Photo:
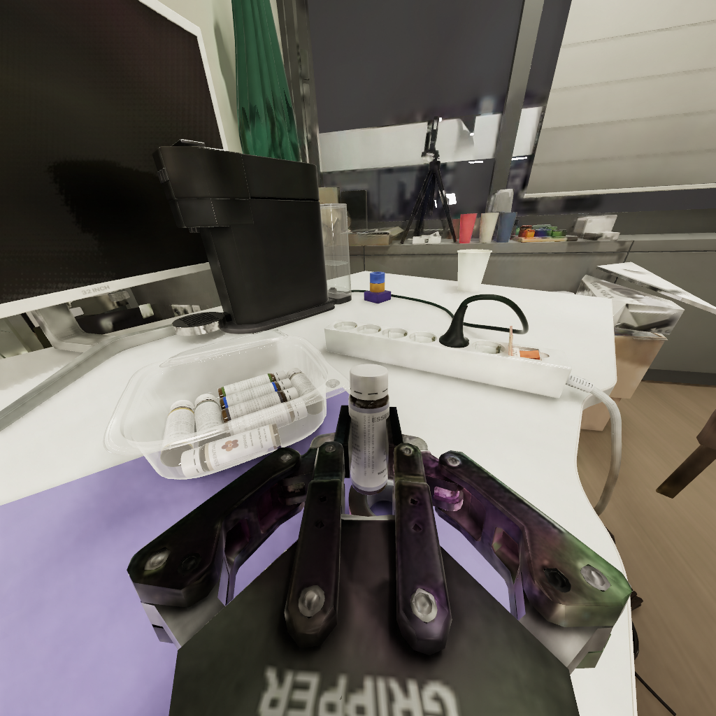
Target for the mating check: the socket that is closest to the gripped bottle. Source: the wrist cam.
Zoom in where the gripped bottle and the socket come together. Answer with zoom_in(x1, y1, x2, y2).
zoom_in(250, 330, 470, 550)
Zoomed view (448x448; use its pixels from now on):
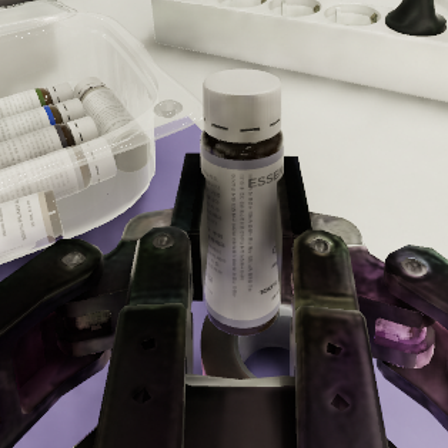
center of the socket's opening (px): (278, 341)
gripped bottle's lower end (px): (242, 308)
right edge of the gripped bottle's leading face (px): (279, 310)
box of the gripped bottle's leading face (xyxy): [205, 281, 279, 338]
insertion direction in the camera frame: [0.03, 0.88, 0.48]
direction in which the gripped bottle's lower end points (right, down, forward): [0.02, 0.95, 0.30]
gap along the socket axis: 15.8 mm
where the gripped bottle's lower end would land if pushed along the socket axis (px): (243, 338)
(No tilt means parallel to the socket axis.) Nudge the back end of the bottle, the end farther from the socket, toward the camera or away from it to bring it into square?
Toward the camera
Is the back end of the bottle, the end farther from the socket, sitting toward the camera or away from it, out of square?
Away from it
